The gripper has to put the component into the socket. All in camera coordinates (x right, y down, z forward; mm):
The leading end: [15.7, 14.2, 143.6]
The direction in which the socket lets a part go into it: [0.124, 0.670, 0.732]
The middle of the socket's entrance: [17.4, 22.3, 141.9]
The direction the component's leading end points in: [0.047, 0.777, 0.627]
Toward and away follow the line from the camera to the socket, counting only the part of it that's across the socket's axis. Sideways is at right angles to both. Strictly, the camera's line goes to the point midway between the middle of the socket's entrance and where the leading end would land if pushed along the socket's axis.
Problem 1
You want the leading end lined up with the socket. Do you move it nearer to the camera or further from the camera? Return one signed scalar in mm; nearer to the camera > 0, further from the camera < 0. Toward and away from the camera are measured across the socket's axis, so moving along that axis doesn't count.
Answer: 7
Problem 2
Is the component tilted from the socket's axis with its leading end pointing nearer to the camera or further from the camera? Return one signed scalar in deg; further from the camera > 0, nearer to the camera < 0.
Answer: -9
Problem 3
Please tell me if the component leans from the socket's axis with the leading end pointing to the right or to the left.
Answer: Left
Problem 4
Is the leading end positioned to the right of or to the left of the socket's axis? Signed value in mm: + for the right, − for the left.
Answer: -1
